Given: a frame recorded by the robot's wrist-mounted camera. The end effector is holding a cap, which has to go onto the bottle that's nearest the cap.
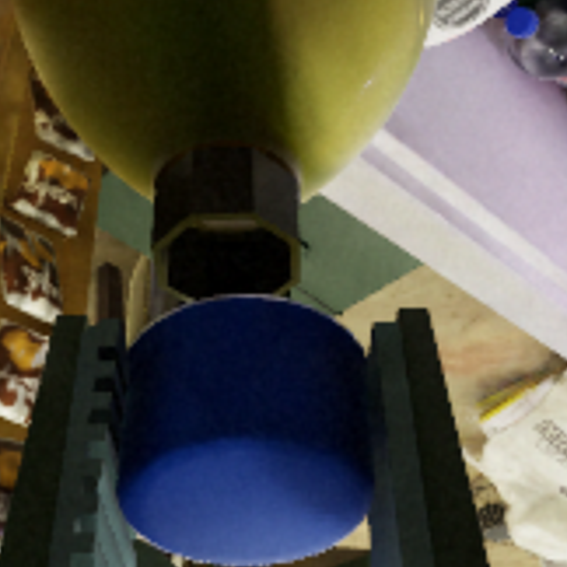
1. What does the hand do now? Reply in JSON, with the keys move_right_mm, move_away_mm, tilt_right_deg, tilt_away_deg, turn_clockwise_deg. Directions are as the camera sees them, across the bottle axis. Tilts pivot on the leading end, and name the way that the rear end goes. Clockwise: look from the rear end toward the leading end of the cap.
{"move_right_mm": -2.7, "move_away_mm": 13.3, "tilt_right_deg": 1, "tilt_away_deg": 6, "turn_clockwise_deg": 0}
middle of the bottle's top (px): (226, 265)
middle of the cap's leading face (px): (246, 383)
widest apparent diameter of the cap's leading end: 249 px
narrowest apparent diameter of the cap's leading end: 160 px
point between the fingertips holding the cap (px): (246, 377)
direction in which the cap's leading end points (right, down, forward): [-0.04, -0.73, 0.68]
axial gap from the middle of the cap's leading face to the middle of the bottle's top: 32 mm
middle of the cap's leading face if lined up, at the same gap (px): (226, 436)
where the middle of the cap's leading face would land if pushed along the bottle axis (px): (243, 206)
